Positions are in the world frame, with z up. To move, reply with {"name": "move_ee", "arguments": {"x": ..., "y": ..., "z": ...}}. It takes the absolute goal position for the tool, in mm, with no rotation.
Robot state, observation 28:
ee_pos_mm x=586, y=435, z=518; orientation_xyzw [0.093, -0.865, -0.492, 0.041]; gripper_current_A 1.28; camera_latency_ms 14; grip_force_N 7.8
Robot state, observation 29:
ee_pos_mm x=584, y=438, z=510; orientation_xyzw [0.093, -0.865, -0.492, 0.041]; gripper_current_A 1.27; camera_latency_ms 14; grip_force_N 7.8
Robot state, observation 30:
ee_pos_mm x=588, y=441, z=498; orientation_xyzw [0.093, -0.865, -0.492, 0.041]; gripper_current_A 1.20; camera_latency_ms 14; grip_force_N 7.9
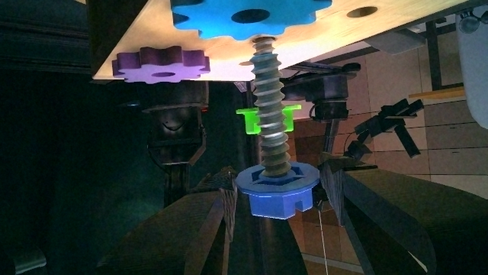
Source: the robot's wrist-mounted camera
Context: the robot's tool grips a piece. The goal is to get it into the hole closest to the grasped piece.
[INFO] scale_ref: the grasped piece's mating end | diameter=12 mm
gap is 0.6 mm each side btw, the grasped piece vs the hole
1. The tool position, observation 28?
x=586, y=435, z=518

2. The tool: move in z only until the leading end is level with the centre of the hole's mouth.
{"name": "move_ee", "arguments": {"x": 588, "y": 441, "z": 487}}
